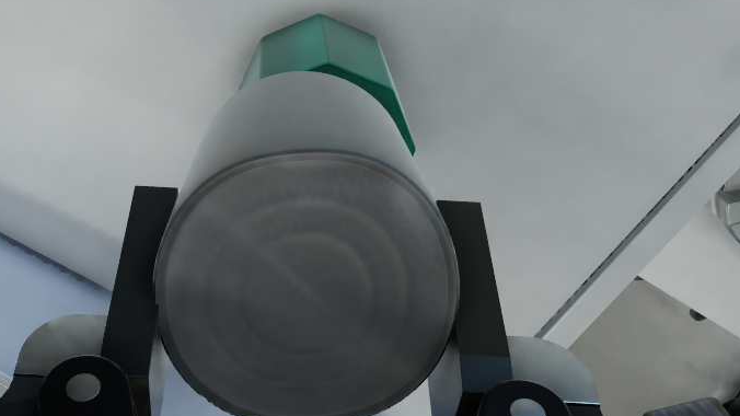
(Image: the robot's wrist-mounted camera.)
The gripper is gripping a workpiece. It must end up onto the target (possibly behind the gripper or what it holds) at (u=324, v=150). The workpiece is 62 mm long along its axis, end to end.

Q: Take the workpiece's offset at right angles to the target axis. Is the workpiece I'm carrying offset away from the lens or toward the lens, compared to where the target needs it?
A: It's offset toward the lens.
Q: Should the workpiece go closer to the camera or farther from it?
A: Farther
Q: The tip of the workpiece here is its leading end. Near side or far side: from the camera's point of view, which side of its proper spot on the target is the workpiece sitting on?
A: Near side
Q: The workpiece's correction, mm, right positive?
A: 5.3 mm
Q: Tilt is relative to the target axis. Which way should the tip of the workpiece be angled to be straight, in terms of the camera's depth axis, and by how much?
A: Toward the camera, 9°
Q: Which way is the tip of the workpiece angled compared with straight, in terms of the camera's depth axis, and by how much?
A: Away from the camera, 9°
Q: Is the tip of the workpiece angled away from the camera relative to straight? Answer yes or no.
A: yes
